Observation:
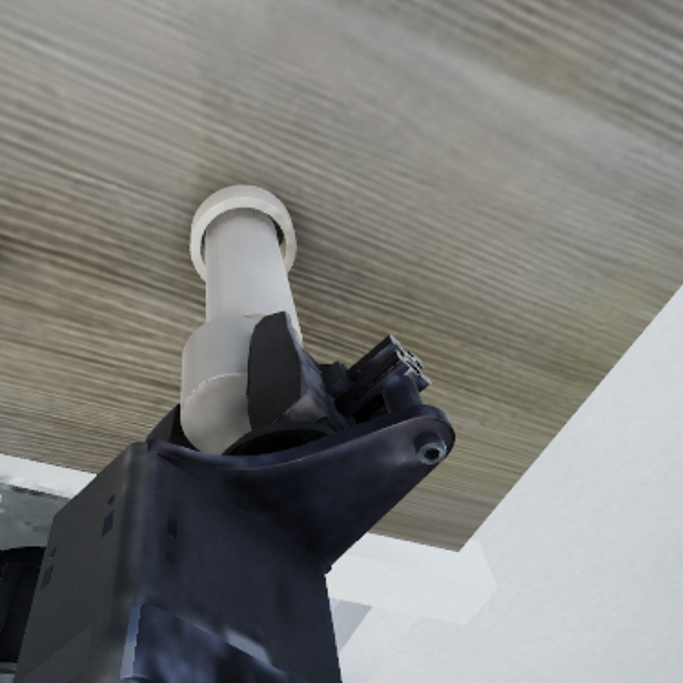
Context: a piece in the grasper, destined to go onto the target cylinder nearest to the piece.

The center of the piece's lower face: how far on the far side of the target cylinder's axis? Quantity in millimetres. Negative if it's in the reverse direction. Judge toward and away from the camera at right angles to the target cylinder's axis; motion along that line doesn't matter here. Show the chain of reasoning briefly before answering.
Leading end at (232, 359), target cylinder at (256, 356)
Gap along the axis ≈ 1.7 mm
Pushed straight on, it lands at (232, 356)
Its miss has a component of 2.3 px toward the camera
Scale that way ≈ 2.85 px/mm
Offset = 2.3 / 2.85 = 0.8 mm
Final answer: -0.8
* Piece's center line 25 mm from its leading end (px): (237, 410)
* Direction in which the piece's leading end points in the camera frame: [-0.10, -0.58, 0.81]
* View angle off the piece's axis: 33°
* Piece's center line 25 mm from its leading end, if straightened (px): (236, 411)
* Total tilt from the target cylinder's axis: 1°
